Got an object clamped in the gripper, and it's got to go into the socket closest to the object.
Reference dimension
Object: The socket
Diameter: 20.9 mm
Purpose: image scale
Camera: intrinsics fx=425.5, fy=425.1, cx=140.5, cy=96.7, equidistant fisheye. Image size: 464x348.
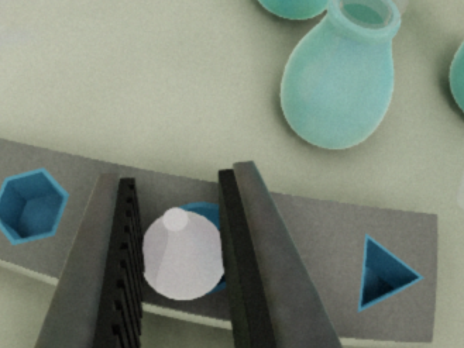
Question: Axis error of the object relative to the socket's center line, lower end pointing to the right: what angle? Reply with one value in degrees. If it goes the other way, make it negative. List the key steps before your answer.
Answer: Lower end at (184, 260)
20 mm back along its center line: (178, 230)
If it were straight, that would be at (180, 237)
The difference has a component of 1.9 px to the left
At about 5.23 px/mm, that's 1.9 / 5.23 = 0.4 mm
Its tail end leans asin(0.4 / 20) = 1° that way, so its lower end points to the right
So: 1

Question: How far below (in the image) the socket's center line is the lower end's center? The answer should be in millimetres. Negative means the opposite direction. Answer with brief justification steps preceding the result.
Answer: Lower end at (184, 260), socket at (200, 247)
Gap along the axis ≈ 2.8 mm
Pushed straight in, it lands at (184, 263)
Its miss has a component of 15.2 px toward the bottom of the picture
Scale that way ≈ 3.94 px/mm
Offset = 15.2 / 3.94 = 3.9 mm
So: 3.9

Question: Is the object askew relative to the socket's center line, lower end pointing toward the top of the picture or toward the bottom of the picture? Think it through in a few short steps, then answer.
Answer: Lower end at (184, 260)
20 mm back along its center line: (178, 230)
If it were straight, that would be at (180, 237)
The difference has a component of 7.4 px toward the top of the picture
At about 4.93 px/mm, that's 7.4 / 4.93 = 1.5 mm
Its tail end leans asin(1.5 / 20) = 4° that way, so its lower end points toward the bottom of the picture
So: down

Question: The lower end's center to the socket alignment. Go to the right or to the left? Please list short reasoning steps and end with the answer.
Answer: Lower end at (184, 260), socket at (200, 247)
Gap along the axis ≈ 2.8 mm
Pushed straight in, it lands at (184, 263)
Its miss has a component of 16.6 px to the left
Scale that way ≈ 4.15 px/mm
Offset = 16.6 / 4.15 = 4.0 mm
So: right
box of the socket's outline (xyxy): [157, 207, 243, 289]
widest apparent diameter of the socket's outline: 87 px
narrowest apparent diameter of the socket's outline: 81 px
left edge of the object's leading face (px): (142, 262)
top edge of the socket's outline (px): (198, 207)
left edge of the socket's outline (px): (157, 249)
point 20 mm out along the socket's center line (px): (200, 222)
